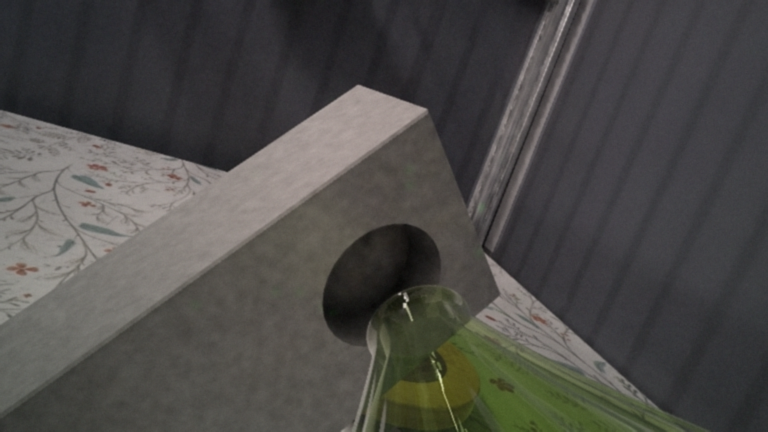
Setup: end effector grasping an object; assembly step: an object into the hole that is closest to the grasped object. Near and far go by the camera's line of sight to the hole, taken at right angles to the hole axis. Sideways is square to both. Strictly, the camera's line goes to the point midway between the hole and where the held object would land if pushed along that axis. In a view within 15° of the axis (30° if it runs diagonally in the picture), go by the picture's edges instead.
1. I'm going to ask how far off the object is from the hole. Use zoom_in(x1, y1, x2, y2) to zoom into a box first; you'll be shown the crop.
zoom_in(300, 100, 620, 420)
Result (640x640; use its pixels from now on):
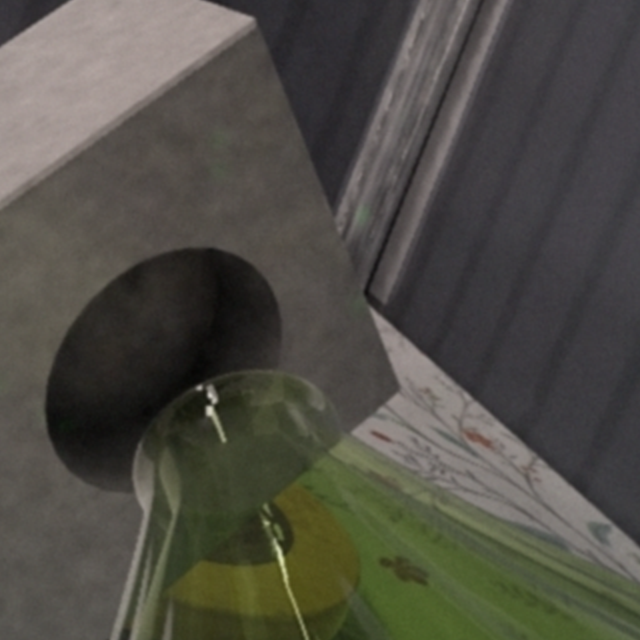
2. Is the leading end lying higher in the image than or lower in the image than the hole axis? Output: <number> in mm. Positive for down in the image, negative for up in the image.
1.7
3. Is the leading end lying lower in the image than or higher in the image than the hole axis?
Lower
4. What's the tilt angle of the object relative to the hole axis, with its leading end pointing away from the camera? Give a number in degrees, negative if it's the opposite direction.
5.6
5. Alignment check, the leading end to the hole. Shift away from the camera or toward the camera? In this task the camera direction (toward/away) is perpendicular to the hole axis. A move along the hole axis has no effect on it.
Toward
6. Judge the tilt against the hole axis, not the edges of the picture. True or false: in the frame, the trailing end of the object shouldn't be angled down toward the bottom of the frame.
True
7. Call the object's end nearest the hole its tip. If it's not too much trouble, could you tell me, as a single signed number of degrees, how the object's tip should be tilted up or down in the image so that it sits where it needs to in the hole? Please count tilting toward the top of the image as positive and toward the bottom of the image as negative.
-17.4°
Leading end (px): (235, 450)
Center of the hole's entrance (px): (170, 374)
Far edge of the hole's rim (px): (238, 437)
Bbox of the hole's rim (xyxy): [45, 247, 281, 493]
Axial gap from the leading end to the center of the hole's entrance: 13.5 mm
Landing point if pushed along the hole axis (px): (186, 404)
